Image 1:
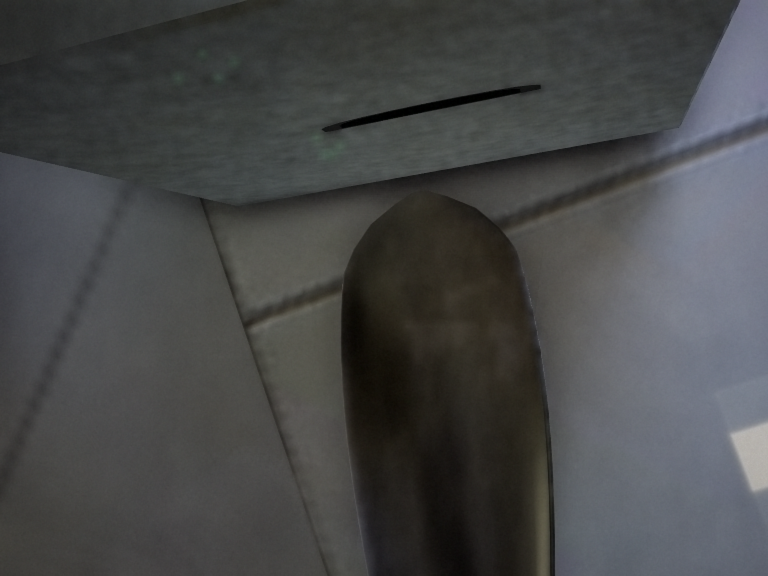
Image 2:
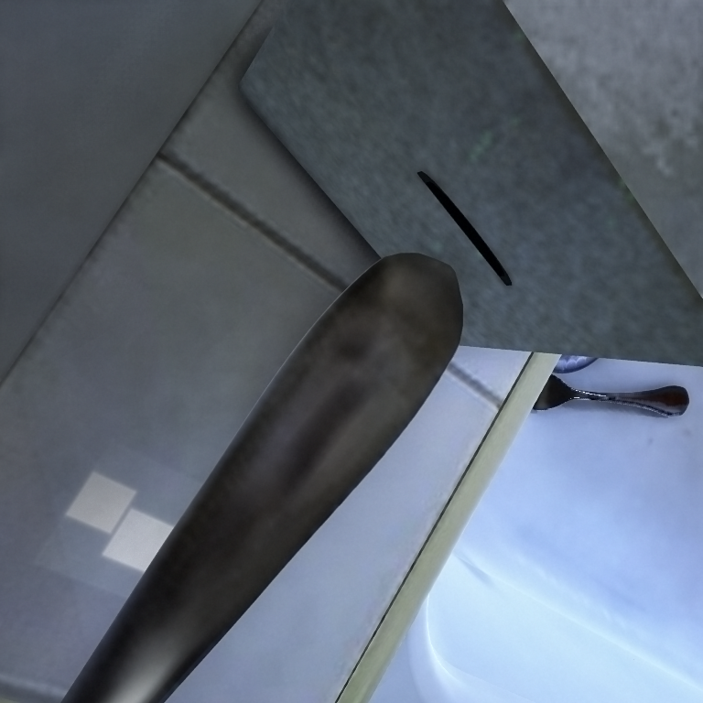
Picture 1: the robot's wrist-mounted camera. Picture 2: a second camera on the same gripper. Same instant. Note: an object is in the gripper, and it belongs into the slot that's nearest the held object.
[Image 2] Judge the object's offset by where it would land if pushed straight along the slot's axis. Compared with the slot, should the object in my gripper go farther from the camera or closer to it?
It should go farther from the camera.

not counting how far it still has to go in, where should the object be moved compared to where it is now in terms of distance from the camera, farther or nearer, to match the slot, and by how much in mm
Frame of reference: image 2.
farther, 7 mm

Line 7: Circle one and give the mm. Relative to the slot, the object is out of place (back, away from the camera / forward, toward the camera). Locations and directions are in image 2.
Forward, toward the camera, 7 mm

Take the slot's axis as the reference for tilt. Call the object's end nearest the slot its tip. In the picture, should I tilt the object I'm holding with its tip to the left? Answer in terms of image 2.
No

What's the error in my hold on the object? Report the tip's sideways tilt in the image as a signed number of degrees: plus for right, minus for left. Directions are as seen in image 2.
-3°

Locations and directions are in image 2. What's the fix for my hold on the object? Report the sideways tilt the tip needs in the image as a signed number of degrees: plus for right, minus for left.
3°

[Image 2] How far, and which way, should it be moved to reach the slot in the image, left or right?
2 mm left

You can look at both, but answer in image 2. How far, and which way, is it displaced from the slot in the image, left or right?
2 mm right

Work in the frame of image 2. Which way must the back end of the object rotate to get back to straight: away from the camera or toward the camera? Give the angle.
Away from the camera, 7°

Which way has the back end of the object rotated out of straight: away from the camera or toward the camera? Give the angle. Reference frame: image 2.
Toward the camera, 7°
